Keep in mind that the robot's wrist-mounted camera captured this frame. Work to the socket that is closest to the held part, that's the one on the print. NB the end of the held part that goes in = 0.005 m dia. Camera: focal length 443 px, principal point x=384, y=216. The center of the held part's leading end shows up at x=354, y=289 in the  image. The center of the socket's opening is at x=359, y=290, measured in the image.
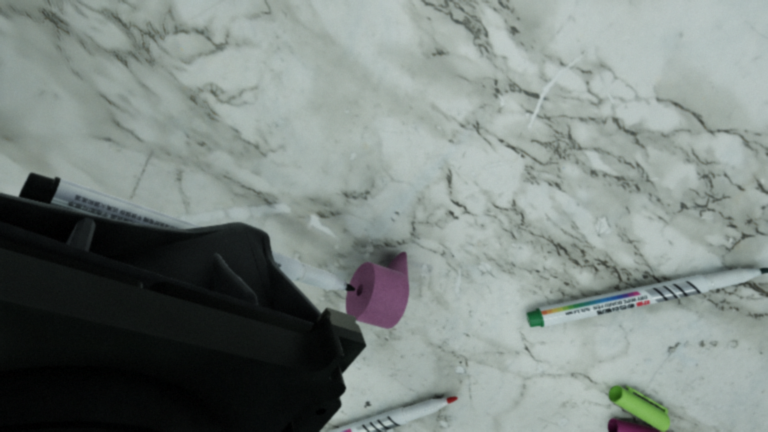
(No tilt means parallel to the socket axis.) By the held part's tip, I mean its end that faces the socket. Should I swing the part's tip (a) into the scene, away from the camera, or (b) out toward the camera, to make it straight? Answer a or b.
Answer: b
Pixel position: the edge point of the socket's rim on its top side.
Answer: x=361, y=284
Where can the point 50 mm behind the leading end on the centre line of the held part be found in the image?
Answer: x=268, y=262
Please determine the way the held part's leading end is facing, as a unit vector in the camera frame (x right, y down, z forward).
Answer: [0.70, 0.34, 0.63]
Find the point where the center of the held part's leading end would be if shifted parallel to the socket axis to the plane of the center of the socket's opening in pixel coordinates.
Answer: x=359, y=291
